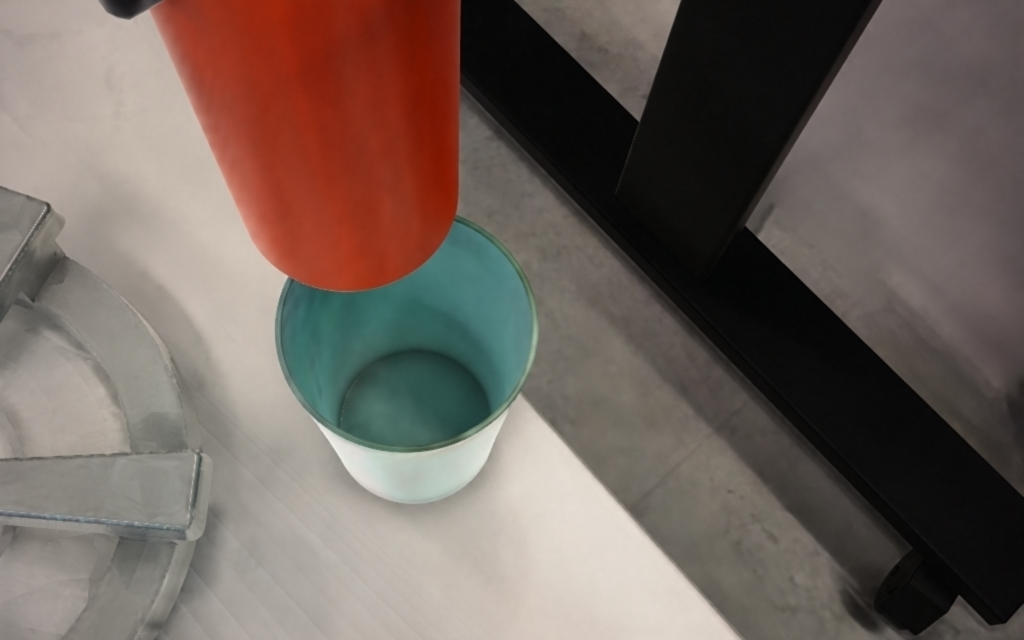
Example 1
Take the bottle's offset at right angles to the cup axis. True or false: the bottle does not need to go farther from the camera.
True

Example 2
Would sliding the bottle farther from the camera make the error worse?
Yes

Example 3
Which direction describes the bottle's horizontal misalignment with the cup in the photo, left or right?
Left

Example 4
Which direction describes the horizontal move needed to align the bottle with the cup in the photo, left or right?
Right
